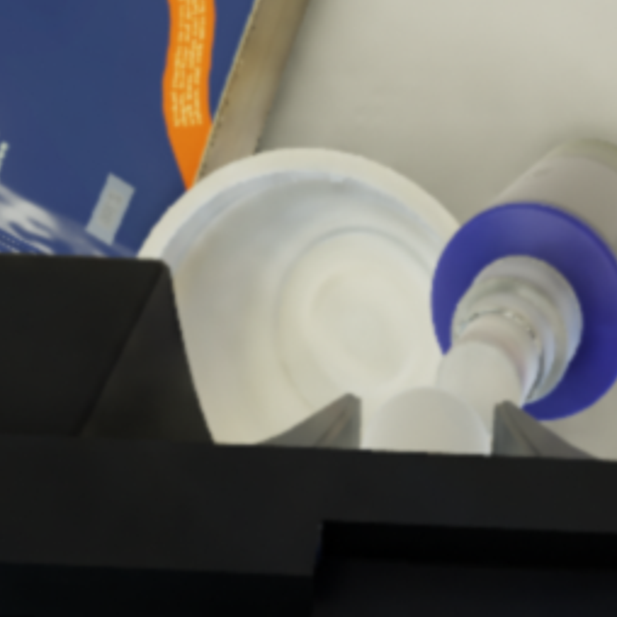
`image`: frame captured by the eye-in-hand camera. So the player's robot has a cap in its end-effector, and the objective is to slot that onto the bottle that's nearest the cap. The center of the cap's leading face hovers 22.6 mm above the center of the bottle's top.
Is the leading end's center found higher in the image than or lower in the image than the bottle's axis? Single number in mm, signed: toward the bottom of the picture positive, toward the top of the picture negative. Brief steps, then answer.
Leading end at (426, 458), bottle at (477, 389)
Gap along the axis ≈ 22.6 mm
Pushed straight on, it lands at (460, 405)
Its miss has a component of 17.4 px toward the bottom of the picture
Scale that way ≈ 5.54 px/mm
Offset = 17.4 / 5.54 = 3.1 mm
So: +3.1
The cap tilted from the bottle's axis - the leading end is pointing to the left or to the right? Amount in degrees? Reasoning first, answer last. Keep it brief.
Leading end at (426, 458)
10 mm back along its center line: (425, 480)
If it were straight, that would be at (407, 487)
The difference has a component of 16.7 px to the right
At about 6.05 px/mm, that's 16.7 / 6.05 = 2.8 mm
Its back end leans asin(2.8 / 10) = 16° that way, so its leading end points to the left
So: left, 16 degrees
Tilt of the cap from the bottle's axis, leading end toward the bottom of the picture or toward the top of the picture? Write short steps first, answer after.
Leading end at (426, 458)
10 mm back along its center line: (425, 480)
If it were straight, that would be at (407, 487)
The difference has a component of 7.9 px toward the top of the picture
At about 6.82 px/mm, that's 7.9 / 6.82 = 1.2 mm
Its back end leans asin(1.2 / 10) = 7° that way, so its leading end points toward the bottom of the picture
So: down
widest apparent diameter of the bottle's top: 99 px
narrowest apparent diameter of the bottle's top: 84 px
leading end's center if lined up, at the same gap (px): (446, 441)
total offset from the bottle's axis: 4.7 mm
